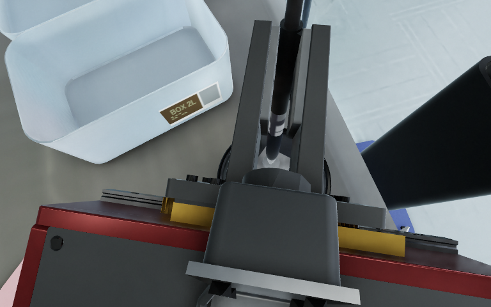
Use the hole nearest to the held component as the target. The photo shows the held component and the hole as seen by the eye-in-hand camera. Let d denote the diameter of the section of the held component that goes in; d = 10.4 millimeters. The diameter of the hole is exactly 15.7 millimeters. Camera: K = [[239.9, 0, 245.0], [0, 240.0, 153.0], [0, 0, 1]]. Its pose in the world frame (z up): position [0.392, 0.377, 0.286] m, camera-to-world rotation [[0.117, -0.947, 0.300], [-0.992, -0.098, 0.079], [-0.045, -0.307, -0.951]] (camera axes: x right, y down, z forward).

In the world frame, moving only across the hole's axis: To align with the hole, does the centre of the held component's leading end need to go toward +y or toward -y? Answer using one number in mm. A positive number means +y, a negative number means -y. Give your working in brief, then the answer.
Move to the right ≈ 0.3 mm, along [-0.05, -1.00, 0.02]
Move away from the viewer ≈ 6.0 mm, along [0.96, -0.05, -0.29]
y: 0.3 × -1.0 + 6.0 × -0.05 = -0.6 mm
=> -0.6
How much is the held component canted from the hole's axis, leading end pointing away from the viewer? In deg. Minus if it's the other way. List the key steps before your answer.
If it were straight, the held component would be seen about 33° from end-on
It's seen about 26° from end-on
Its tail end leans 33 - 26 = 7° toward the viewer, so its leading end points away from the viewer
=> 7
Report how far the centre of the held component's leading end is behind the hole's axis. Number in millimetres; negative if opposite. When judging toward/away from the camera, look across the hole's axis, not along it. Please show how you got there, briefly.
Leading end at (270, 163), hole at (271, 162)
Gap along the axis ≈ 7.7 mm
Pushed straight in, it lands at (269, 167)
Its miss has a component of 5.6 px toward the viewer
Scale that way ≈ 0.93 px/mm
Offset = 5.6 / 0.93 = 6.0 mm
=> -6.0
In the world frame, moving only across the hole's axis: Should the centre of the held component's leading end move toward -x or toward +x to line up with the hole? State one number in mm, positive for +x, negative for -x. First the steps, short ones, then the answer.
Move to the right ≈ 0.3 mm, along [-0.05, -1.00, 0.02]
Move away from the viewer ≈ 6.0 mm, along [0.96, -0.05, -0.29]
x: 0.3 × -0.05 + 6.0 × 0.96 = 5.7 mm
=> 5.7
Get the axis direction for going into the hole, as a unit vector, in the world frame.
[-0.29, 0.00, -0.96]
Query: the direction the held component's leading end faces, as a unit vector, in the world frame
[-0.17, 0.00, -0.99]
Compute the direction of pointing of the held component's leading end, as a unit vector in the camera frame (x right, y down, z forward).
[0.03, 0.46, 0.89]
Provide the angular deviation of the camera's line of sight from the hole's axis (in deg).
33°
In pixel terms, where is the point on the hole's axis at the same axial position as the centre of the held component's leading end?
(271, 157)
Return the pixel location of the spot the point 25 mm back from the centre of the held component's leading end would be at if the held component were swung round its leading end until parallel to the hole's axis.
(273, 145)
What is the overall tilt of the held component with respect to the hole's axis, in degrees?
7°
